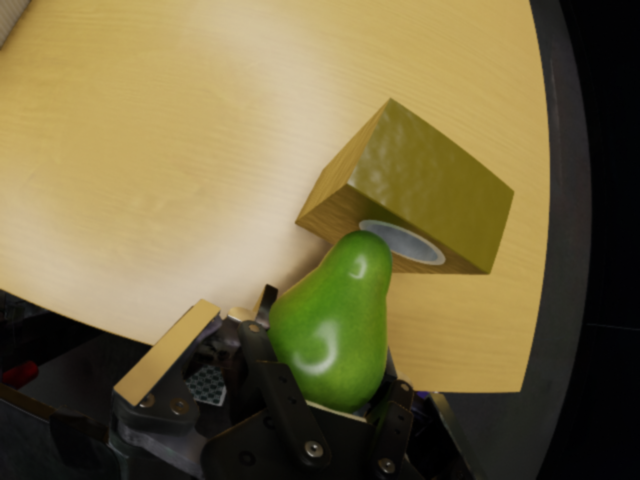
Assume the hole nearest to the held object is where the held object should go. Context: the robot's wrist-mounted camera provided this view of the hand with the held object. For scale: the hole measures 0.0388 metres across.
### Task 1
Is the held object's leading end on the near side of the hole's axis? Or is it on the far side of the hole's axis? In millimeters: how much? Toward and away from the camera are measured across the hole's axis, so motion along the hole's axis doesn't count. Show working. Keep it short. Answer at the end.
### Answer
Leading end at [373, 234], hole at [401, 243]
Gap along the axis ≈ 0.4 mm
Pushed straight in, it lands at [373, 234]
Its miss has a component of 2.8 px to the far side
Scale that way ≈ 0.54 px/mm
Offset = 2.8 / 0.54 = 5.2 mm
Answer: Far side, 5.2 mm

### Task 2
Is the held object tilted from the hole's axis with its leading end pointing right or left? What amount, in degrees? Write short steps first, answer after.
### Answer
Leading end at [373, 234]
50 mm back along its center line: [332, 324]
If it were straight, that would be at [330, 323]
The difference has a component of 1.8 px right
At about 2.02 px/mm, that's 1.8 / 2.02 = 0.9 mm
Its back end leans asin(0.9 / 50) = 1° that way, so its leading end points left
Answer: Left, 1 degree

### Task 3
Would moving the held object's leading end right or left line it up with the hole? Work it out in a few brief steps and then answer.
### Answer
Leading end at [373, 234], hole at [401, 243]
Gap along the axis ≈ 0.4 mm
Pushed straight in, it lands at [373, 234]
Its miss has a component of 29.5 px left
Scale that way ≈ 1.96 px/mm
Offset = 29.5 / 1.96 = 15.1 mm
Answer: Right
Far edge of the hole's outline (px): [396, 252]
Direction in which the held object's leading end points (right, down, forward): [0.43, -0.88, 0.20]
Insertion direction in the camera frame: [0.44, -0.88, 0.18]
